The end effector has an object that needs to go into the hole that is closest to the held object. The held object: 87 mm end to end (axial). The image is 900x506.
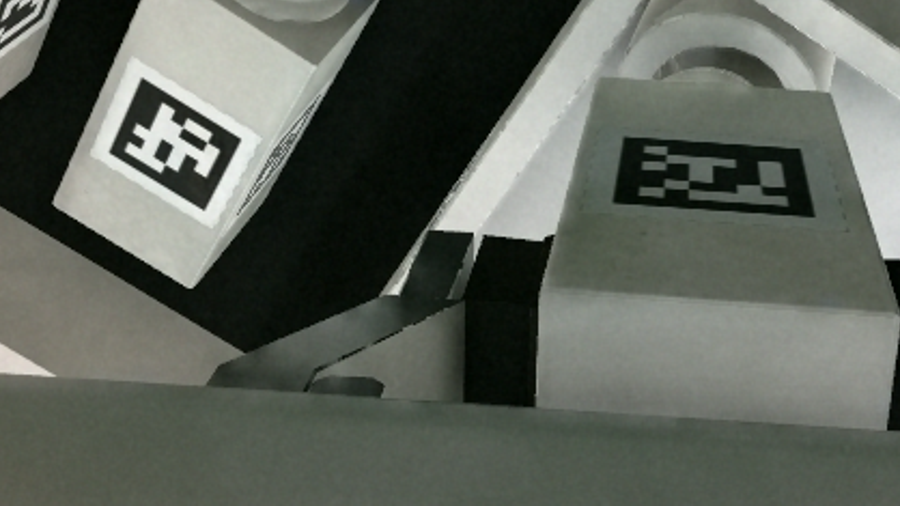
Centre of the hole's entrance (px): [721, 114]
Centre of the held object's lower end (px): [705, 129]
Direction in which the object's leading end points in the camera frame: [0.04, -0.31, 0.95]
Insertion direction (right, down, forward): [0.21, -0.51, 0.83]
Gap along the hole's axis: 4.8 mm
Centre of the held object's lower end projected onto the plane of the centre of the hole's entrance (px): [710, 112]
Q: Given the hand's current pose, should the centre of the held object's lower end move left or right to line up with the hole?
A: Right
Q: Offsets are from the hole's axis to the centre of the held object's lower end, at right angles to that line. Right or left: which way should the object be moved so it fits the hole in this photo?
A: right
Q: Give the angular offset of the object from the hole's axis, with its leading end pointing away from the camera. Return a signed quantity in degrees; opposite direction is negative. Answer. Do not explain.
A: 15.3
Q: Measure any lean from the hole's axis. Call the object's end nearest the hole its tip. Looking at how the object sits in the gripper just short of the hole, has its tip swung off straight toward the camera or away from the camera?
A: Its tip has swung 15.3° away from the camera.
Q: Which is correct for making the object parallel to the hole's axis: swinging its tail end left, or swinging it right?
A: Left
